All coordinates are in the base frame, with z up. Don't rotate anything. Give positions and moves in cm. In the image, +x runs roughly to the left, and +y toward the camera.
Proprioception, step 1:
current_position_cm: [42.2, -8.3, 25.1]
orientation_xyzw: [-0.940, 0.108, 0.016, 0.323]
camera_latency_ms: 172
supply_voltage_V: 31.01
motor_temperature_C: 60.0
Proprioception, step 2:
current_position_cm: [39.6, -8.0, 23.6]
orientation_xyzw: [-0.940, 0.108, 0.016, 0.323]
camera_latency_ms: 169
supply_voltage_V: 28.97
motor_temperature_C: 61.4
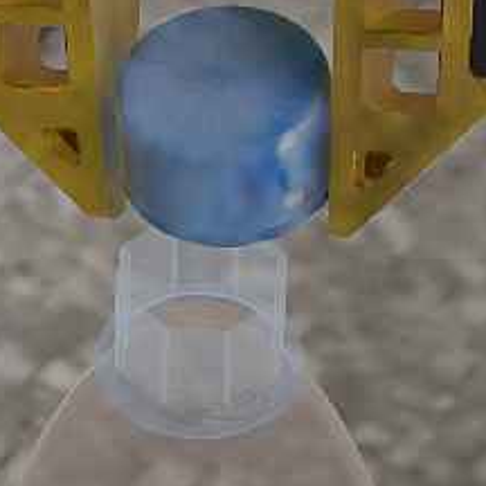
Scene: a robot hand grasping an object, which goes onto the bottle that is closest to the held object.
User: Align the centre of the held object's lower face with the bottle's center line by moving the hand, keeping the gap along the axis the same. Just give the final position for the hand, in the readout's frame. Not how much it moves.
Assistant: [40.0, -8.2, 23.6]
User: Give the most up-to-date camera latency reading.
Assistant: 169 ms
